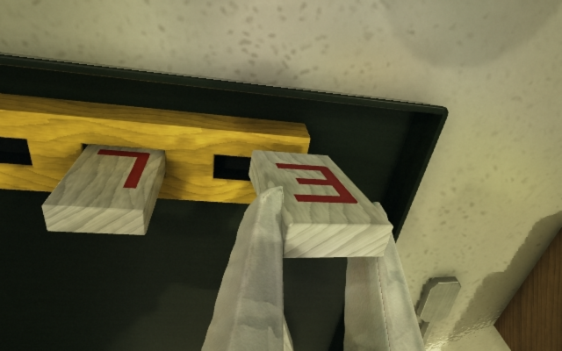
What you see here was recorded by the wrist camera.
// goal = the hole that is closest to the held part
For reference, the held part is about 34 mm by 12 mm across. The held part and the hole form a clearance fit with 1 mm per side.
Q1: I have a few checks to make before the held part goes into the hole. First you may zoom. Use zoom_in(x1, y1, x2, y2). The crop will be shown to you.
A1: zoom_in(110, 60, 400, 350)
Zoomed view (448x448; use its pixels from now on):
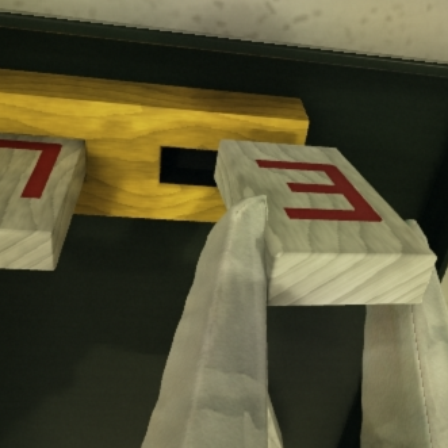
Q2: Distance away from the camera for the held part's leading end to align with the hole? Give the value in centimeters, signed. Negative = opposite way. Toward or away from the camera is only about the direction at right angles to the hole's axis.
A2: 1.11
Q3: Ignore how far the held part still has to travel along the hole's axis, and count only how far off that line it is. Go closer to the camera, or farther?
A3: Farther.
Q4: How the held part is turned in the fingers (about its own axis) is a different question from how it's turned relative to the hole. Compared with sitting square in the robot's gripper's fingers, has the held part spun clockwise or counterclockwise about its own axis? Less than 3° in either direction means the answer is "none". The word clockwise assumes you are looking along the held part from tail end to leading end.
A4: counterclockwise
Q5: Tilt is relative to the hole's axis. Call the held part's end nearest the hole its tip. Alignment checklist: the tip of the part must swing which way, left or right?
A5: right
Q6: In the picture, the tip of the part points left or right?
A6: left
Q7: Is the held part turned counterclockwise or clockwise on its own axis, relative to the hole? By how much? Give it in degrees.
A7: 3° clockwise
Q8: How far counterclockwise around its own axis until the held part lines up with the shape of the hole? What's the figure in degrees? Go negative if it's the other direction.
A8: 3
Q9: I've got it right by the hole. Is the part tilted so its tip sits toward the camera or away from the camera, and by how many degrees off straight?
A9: Tip away from the camera, 4°
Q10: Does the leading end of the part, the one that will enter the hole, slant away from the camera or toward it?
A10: away
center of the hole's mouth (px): [217, 171]
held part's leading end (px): [276, 162]
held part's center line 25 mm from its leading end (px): [304, 205]
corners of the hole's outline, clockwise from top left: [160, 146], [277, 155], [270, 194], [157, 186]
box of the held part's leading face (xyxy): [213, 137, 337, 185]
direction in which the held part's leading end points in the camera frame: [-0.25, -0.43, 0.87]
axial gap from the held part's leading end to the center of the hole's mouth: 1.88 cm
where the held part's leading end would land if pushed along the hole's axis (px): [268, 132]
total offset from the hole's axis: 2.07 cm
